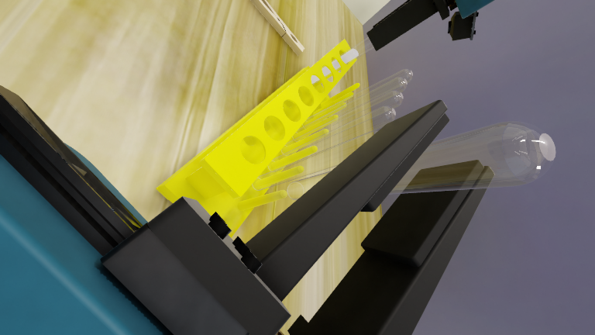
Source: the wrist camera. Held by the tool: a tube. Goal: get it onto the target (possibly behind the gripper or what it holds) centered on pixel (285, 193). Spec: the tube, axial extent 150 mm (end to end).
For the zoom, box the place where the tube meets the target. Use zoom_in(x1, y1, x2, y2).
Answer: zoom_in(250, 150, 350, 250)
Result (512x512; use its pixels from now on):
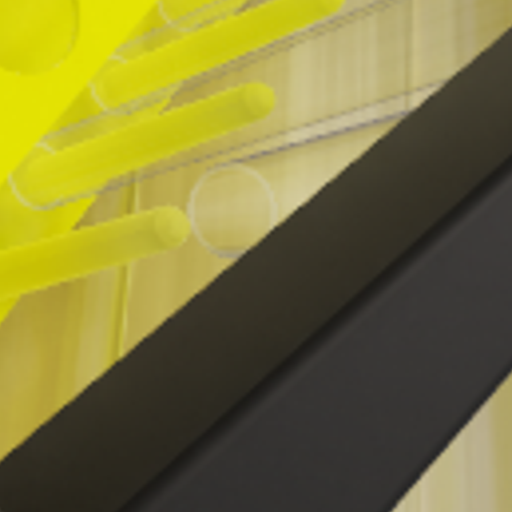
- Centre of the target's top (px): (182, 223)
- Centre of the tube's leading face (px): (232, 210)
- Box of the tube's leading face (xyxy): [187, 162, 277, 258]
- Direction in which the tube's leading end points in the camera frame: [-0.35, 0.15, 0.92]
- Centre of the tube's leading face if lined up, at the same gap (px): (200, 218)
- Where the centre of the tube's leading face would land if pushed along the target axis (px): (214, 215)
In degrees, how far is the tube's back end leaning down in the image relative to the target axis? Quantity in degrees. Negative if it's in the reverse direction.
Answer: +2
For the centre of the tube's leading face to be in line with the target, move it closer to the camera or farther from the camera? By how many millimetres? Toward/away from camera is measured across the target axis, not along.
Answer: 7 mm closer
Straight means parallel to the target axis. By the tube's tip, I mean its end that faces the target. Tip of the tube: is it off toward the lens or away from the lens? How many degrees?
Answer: Away from the lens, 24°
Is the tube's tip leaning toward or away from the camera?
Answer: It's leaning away from the camera.
